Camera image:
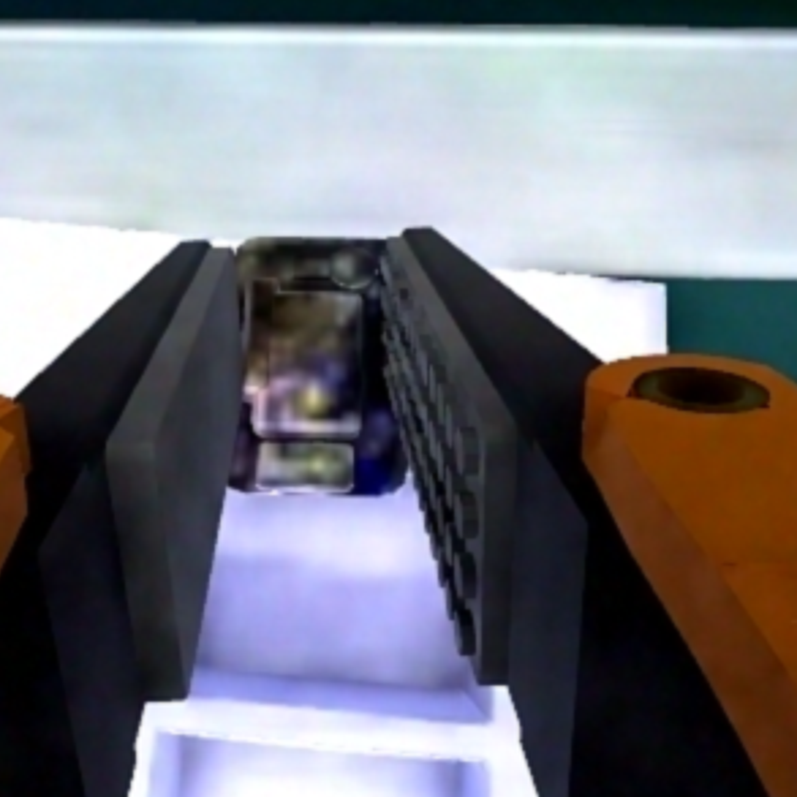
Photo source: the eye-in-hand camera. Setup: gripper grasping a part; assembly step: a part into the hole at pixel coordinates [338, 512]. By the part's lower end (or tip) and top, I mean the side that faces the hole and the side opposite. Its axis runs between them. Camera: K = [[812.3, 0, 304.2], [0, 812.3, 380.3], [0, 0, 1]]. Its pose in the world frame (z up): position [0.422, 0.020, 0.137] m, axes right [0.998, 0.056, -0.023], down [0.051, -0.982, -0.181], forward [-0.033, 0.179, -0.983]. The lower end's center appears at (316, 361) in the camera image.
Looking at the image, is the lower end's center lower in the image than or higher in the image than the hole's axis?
Higher
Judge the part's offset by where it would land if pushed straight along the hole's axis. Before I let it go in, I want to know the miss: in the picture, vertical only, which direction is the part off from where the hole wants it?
Up
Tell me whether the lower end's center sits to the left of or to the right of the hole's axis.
Left
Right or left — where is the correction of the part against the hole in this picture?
Right
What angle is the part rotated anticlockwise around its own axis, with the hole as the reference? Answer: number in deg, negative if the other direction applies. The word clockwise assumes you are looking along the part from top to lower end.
3.0
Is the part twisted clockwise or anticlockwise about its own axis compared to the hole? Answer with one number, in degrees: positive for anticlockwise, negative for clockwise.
3.0
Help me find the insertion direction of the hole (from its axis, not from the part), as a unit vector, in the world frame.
[0.00, 0.00, -1.00]
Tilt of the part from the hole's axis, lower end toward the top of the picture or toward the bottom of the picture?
Down
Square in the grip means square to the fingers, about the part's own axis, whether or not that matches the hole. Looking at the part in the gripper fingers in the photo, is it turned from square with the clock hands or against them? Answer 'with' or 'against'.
with
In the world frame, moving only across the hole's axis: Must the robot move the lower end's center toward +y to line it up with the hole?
No
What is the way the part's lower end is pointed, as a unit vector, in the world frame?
[0.02, -0.15, -0.99]
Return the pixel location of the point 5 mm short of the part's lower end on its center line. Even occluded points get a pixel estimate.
(315, 349)
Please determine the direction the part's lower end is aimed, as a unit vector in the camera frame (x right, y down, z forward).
[0.03, 0.33, 0.94]
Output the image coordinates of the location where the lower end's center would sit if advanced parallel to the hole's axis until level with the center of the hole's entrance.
(316, 369)
